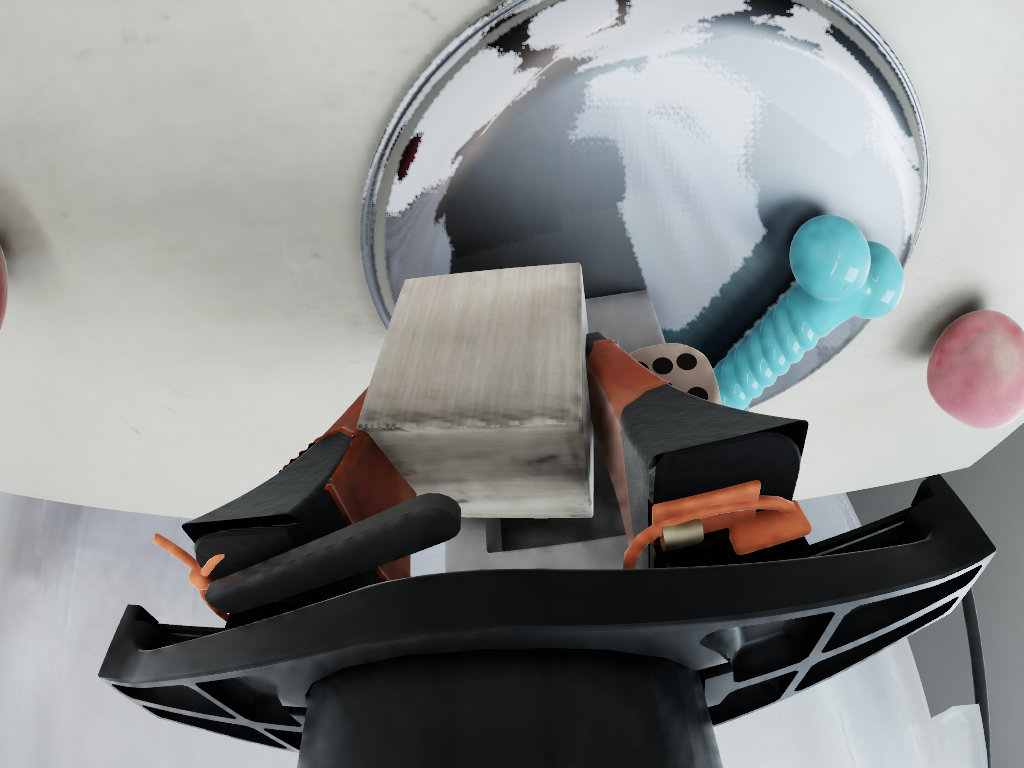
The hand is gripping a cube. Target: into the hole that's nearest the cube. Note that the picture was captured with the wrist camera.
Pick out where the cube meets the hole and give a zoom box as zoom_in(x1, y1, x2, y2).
zoom_in(360, 240, 820, 700)
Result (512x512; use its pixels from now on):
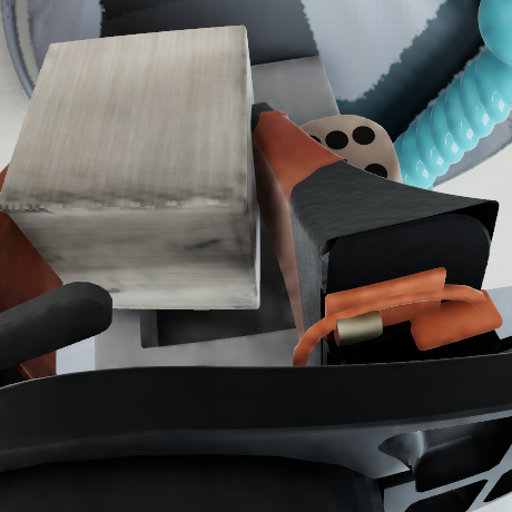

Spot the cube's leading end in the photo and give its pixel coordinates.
(171, 227)

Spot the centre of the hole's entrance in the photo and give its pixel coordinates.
(229, 245)

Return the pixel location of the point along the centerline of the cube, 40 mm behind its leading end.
(137, 132)

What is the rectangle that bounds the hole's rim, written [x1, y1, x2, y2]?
[134, 154, 340, 348]

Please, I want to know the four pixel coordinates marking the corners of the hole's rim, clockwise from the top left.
(134, 181), (302, 154), (340, 320), (141, 348)

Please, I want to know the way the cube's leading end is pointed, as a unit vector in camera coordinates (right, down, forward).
[0.18, 0.61, 0.77]

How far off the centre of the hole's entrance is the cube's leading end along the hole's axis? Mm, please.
4.3 mm

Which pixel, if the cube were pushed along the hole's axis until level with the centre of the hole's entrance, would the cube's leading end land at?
(174, 234)

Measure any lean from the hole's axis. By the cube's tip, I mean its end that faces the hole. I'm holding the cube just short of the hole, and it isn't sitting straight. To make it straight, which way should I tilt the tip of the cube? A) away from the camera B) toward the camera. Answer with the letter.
A

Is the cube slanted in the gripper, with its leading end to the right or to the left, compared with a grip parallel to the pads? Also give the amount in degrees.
0°

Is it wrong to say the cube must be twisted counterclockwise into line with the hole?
No

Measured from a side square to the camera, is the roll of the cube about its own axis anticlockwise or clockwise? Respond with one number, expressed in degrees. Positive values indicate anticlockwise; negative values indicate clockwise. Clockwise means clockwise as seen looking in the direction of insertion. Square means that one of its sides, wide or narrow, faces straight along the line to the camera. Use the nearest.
-21

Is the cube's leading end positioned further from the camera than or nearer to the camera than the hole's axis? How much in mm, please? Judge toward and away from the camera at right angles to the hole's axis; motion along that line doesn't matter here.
Further, 8.3 mm

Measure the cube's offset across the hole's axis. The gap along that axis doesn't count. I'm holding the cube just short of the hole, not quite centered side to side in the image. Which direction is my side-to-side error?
Leftward.

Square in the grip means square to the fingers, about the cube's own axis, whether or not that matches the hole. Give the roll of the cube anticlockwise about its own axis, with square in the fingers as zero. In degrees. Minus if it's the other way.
-11
